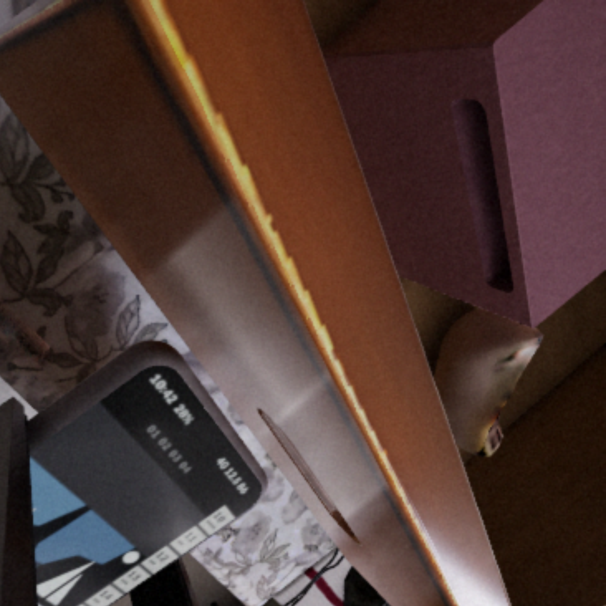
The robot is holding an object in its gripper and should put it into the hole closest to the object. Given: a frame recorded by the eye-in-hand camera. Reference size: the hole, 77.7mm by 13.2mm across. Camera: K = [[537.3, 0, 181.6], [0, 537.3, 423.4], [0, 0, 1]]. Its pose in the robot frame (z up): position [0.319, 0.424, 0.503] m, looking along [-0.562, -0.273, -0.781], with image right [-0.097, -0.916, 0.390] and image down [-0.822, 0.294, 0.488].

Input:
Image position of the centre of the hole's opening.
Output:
[485, 207]
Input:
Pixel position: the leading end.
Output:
[225, 417]
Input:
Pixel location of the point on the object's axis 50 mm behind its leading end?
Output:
[97, 507]
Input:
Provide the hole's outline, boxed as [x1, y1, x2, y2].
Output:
[449, 99, 514, 295]
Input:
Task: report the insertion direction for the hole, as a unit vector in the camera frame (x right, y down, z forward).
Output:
[0.77, -0.64, -0.01]
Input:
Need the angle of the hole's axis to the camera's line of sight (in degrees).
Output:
56°
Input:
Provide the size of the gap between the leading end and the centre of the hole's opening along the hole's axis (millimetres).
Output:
118.4 mm
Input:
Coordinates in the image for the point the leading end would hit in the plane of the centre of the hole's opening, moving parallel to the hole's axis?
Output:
[521, 172]
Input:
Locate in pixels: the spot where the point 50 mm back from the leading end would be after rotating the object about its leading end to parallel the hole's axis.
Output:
[102, 519]
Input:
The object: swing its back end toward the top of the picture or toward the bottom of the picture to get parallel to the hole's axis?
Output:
Down
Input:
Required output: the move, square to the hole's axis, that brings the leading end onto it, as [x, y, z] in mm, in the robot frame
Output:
[-14.2, -7.3, -16.5]
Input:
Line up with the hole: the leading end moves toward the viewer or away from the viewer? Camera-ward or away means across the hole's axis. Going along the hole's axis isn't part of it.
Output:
Away
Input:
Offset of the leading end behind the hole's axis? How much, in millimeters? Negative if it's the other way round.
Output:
-23.0
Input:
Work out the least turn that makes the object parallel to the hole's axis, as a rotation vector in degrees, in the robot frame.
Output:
[5, 3, 1]
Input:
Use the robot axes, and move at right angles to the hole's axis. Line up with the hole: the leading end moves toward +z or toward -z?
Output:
-z
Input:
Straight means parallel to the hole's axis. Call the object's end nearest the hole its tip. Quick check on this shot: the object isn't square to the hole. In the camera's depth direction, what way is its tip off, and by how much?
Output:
Toward the camera, 4°
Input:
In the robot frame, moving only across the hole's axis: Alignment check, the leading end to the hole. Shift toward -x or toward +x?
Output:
-x
